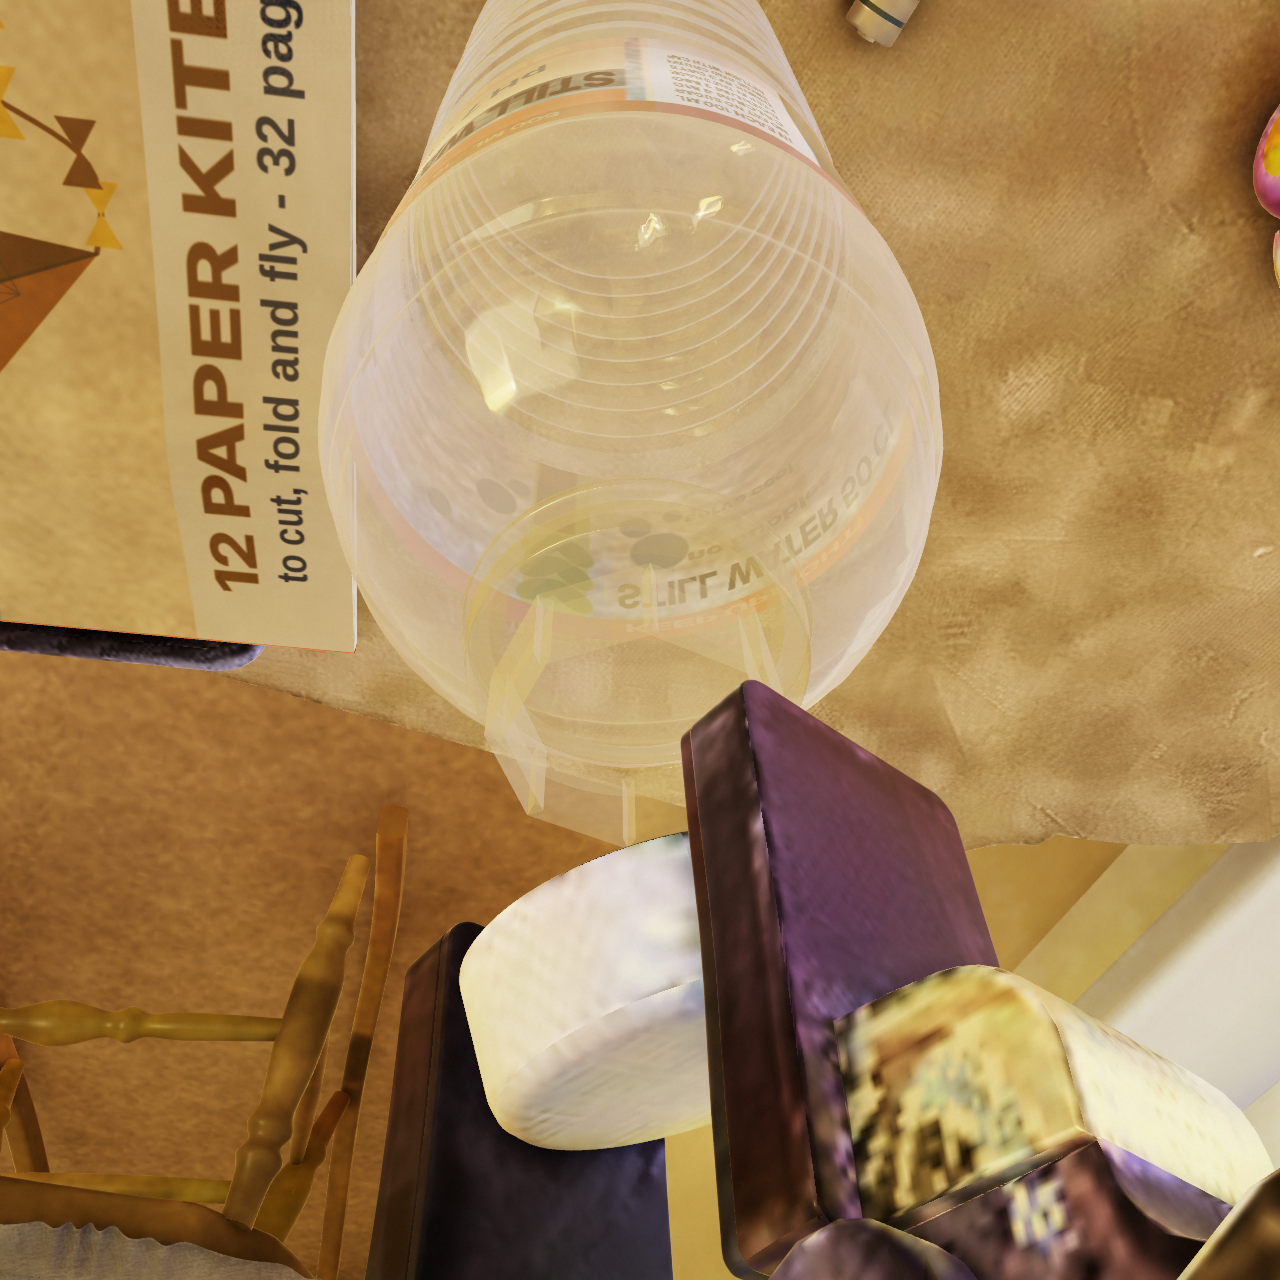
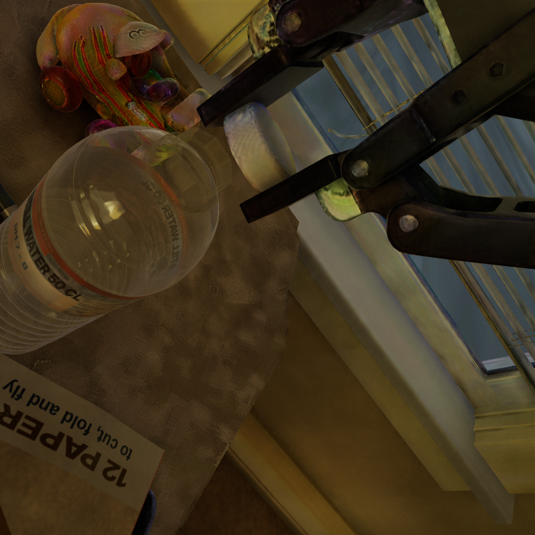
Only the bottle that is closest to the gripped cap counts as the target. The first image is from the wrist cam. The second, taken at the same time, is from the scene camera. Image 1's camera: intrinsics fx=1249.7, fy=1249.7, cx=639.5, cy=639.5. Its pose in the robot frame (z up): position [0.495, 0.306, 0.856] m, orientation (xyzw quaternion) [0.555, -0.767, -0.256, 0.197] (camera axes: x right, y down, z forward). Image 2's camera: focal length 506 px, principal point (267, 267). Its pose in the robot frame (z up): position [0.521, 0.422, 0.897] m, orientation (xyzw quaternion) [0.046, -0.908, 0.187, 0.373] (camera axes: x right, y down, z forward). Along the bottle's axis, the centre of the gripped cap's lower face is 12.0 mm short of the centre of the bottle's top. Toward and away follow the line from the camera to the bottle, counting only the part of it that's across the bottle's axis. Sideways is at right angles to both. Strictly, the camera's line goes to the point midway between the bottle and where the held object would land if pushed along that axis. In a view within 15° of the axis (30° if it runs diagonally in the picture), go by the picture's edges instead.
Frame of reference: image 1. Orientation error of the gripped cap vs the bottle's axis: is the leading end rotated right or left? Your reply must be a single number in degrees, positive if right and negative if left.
-15

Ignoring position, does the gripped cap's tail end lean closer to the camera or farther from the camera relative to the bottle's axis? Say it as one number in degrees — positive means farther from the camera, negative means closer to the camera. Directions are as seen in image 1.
15

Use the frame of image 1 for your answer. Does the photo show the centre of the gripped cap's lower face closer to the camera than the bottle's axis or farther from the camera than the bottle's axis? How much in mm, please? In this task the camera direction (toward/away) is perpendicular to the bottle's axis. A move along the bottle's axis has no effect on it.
farther, 7.9 mm

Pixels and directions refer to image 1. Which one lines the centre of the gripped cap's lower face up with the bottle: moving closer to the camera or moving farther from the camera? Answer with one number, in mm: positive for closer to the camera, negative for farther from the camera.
7.9
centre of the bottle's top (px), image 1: (639, 743)
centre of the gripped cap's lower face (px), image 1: (653, 931)
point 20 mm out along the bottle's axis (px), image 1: (645, 951)
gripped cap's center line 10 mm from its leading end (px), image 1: (695, 1061)
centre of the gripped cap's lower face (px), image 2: (248, 156)
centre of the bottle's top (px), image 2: (206, 159)
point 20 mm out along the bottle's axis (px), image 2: (246, 130)
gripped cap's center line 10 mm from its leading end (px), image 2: (274, 141)
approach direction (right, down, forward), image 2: [-0.69, 0.30, 0.65]
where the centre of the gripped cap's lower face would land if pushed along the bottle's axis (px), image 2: (224, 171)
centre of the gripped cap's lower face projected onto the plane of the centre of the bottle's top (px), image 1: (649, 814)

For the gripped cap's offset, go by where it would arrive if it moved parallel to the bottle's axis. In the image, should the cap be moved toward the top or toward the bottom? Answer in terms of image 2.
Top

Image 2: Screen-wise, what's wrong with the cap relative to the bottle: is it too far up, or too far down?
It's too far down on the screen.
